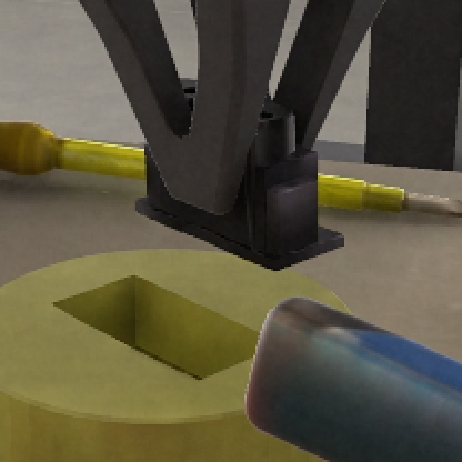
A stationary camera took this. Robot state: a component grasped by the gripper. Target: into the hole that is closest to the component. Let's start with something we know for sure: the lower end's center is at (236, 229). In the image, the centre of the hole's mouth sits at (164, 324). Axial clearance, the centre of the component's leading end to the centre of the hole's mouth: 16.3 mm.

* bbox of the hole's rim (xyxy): [48, 274, 283, 381]
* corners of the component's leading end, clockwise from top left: (132, 212), (204, 190), (344, 246), (273, 273)
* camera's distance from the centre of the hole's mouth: 29.9 cm
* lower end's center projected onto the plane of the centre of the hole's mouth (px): (235, 304)
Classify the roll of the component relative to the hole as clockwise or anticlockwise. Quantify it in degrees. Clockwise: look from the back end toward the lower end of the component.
clockwise, 1 degree
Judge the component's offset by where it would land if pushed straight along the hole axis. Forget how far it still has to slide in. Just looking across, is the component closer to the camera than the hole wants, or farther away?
farther away
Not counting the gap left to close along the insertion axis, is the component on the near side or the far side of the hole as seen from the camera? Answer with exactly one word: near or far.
far
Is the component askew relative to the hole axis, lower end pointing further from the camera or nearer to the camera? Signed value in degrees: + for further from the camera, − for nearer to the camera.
0
